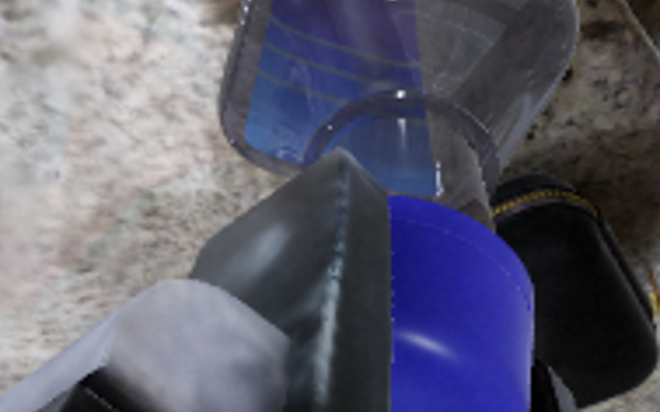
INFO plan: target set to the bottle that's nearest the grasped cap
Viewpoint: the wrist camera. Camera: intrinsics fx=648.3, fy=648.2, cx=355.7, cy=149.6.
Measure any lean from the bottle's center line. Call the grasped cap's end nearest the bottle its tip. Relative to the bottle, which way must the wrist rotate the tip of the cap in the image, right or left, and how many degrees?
Left, 14 degrees
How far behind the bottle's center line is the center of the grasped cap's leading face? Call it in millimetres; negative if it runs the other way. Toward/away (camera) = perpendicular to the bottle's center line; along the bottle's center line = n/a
-5.5
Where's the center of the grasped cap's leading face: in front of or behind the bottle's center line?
In front
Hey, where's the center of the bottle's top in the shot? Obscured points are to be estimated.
(405, 245)
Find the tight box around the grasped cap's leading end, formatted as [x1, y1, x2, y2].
[283, 192, 534, 367]
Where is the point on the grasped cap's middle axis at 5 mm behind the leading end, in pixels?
(396, 321)
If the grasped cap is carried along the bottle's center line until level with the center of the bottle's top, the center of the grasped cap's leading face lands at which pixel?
(398, 217)
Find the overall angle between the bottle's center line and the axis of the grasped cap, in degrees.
14
